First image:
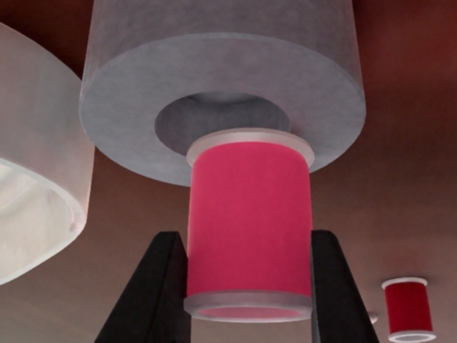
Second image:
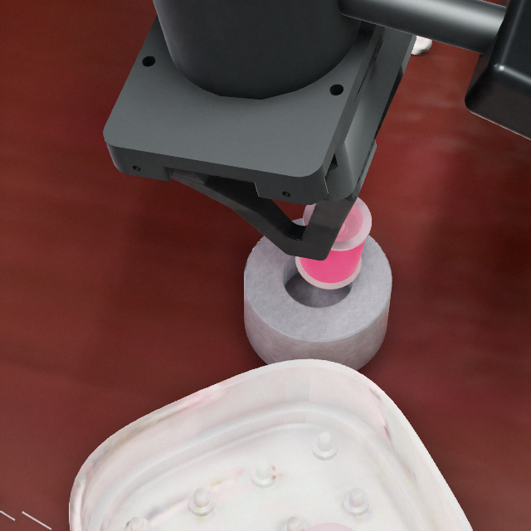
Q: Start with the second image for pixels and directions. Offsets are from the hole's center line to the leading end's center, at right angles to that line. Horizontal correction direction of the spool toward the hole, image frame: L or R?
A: L
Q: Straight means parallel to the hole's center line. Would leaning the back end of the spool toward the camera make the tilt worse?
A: Yes
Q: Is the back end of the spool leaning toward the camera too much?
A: Yes
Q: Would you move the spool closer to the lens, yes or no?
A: Yes
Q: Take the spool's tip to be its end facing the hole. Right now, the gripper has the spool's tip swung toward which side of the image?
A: Left
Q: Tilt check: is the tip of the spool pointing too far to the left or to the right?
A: left
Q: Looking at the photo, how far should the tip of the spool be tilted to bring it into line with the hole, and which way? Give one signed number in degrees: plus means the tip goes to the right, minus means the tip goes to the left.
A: 5°
